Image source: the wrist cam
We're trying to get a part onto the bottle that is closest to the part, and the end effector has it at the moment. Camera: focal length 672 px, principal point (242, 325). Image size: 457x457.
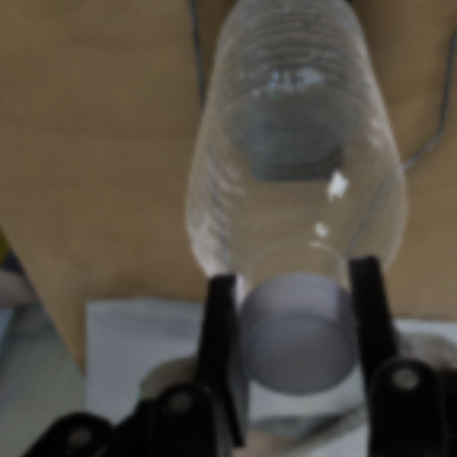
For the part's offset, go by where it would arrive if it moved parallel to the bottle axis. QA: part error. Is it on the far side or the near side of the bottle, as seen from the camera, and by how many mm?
Far side, 1.5 mm
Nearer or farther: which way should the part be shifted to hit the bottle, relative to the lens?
Nearer
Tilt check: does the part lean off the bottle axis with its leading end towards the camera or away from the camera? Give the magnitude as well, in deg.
1° towards
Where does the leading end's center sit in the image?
(298, 321)
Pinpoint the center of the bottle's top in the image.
(297, 290)
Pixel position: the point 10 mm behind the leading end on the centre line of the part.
(298, 350)
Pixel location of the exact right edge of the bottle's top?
(355, 288)
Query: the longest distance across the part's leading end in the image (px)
122
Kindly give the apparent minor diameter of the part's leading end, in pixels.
93
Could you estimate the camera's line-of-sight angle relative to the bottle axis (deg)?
37
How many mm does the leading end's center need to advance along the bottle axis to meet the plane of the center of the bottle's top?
10.1 mm
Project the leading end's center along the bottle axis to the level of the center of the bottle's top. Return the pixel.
(297, 295)
